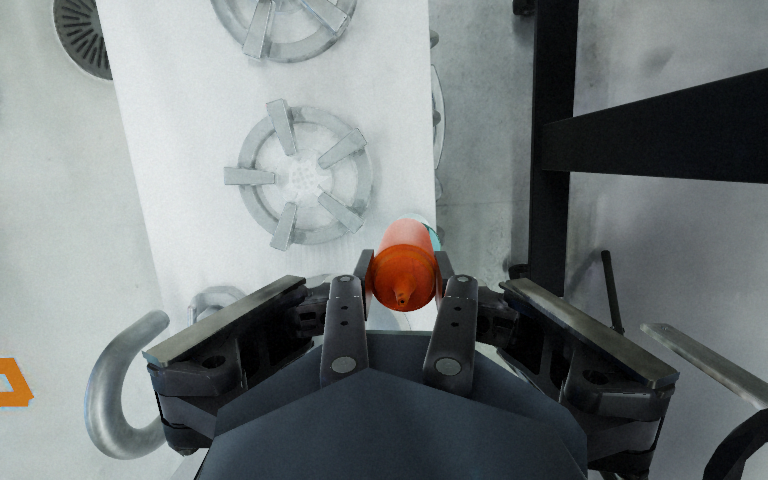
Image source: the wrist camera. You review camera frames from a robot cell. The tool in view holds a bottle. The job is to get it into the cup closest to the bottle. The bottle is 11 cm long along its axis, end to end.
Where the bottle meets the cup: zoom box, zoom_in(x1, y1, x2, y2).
zoom_in(310, 130, 500, 320)
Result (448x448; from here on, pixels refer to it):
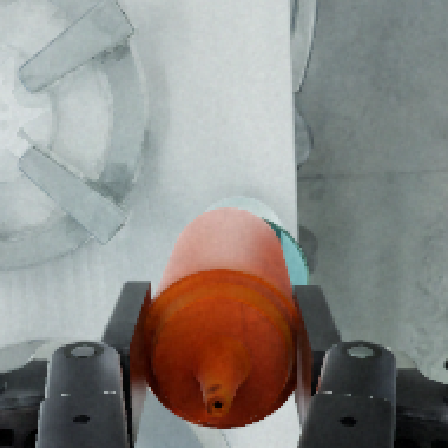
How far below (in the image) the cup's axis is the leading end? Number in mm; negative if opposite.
-14
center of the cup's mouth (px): [240, 282]
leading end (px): [228, 261]
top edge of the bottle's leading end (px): [228, 207]
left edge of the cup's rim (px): [175, 281]
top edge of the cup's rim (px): [242, 218]
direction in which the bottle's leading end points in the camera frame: [0.08, -0.22, 0.97]
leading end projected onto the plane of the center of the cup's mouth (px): [227, 243]
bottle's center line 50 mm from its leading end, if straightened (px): [228, 307]
